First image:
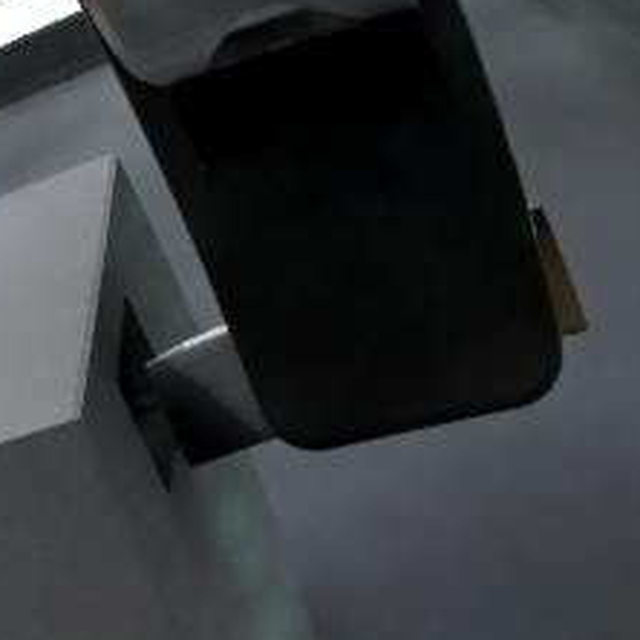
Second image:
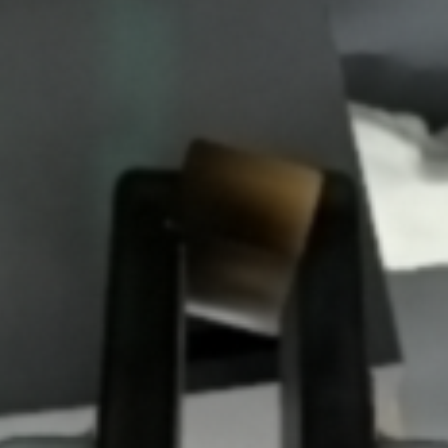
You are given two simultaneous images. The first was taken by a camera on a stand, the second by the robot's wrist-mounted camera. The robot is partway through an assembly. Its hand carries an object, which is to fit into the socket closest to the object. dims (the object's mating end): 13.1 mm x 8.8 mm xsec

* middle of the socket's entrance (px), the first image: [148, 390]
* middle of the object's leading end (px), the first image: [186, 402]
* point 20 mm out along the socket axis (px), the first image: [385, 322]
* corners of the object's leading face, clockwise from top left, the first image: [143, 364], [182, 342], [224, 435], [190, 471]
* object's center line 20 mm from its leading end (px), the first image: [416, 315]
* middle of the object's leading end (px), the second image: [235, 289]
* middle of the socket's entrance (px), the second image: [235, 312]
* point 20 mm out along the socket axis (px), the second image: [231, 243]
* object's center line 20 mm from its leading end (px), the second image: [242, 236]
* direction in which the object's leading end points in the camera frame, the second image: [-0.06, 0.46, 0.89]
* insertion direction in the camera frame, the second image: [0.00, 0.56, 0.83]
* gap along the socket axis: 2.7 mm
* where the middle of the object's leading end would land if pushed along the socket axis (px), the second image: [236, 298]
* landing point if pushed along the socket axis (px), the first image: [156, 411]
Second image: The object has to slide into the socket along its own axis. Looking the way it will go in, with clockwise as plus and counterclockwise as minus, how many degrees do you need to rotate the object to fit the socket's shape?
-23°
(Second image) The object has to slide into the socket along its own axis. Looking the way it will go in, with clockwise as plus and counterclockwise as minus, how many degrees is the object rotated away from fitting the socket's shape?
+23°
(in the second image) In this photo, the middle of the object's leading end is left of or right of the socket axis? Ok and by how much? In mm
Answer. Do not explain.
0.2 mm right
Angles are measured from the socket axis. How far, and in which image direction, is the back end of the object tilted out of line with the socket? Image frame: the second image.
3° to the right
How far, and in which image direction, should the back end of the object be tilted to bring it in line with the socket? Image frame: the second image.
3° to the left
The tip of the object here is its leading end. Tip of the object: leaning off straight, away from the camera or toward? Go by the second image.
Away
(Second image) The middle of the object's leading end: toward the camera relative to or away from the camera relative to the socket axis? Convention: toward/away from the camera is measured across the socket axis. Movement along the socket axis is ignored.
away
